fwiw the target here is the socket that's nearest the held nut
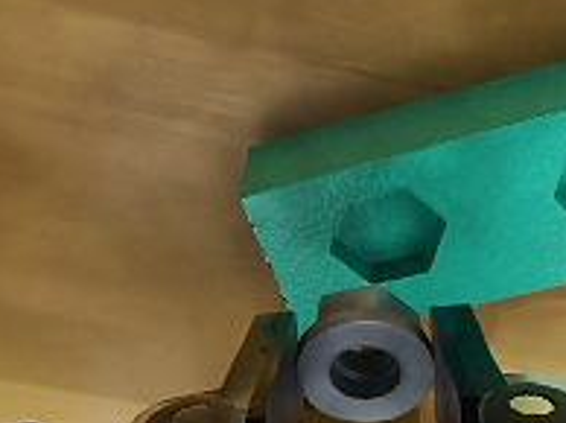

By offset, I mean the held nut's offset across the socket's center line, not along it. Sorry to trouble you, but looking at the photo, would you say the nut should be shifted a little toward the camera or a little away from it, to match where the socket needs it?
toward

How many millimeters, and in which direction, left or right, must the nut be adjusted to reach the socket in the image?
5.8 mm, right

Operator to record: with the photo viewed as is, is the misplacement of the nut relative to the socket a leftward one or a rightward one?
Leftward

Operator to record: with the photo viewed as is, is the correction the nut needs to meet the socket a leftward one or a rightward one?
Rightward
